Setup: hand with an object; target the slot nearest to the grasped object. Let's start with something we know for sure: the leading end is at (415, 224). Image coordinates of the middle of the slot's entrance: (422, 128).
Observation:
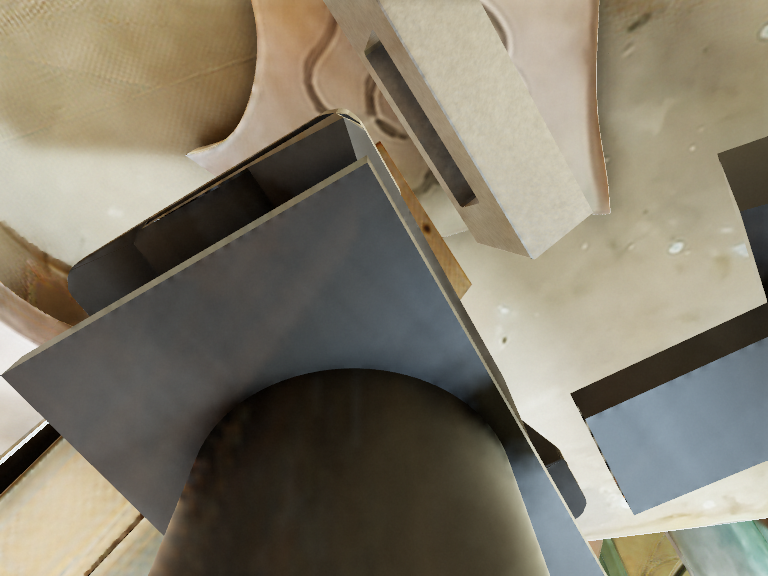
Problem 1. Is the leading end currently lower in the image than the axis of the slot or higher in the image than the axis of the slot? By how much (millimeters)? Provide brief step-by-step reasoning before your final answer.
Leading end at (415, 224), slot at (422, 128)
Gap along the axis ≈ 18.5 mm
Pushed straight in, it lands at (454, 193)
Its miss has a component of 71.9 px down in the image
Scale that way ≈ 2.84 px/mm
Offset = 71.9 / 2.84 = 25.3 mm
So: 25.3 mm lower

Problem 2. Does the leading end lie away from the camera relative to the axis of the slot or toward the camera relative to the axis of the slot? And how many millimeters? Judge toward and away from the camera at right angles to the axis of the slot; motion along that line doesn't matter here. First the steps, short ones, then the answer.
Leading end at (415, 224), slot at (422, 128)
Gap along the axis ≈ 18.5 mm
Pushed straight in, it lands at (454, 193)
Its miss has a component of 12.0 px away from the camera
Scale that way ≈ 0.89 px/mm
Offset = 12.0 / 0.89 = 13.5 mm
So: 13.5 mm away

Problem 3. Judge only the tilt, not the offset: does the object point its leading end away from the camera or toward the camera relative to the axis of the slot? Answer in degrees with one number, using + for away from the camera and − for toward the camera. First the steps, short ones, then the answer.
If it were straight, the object would be seen about 78° from end-on
It's seen about 53° from end-on
Its back end leans 78 - 53 = 25° toward the camera, so its leading end points away from the camera
So: 25

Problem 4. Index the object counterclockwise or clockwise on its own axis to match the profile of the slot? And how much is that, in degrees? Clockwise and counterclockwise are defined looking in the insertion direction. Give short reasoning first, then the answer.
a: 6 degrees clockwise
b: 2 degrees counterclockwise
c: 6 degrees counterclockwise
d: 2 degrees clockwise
Across its leading end, its midline runs from (366, 149) to (459, 290)
Matched to the slot, that would run from (365, 150) to (461, 290)
So it's rolled about 2° clockwise
So: b

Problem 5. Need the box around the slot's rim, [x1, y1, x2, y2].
[365, 30, 476, 207]

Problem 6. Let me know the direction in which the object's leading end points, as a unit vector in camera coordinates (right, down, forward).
[0.58, -0.65, 0.50]
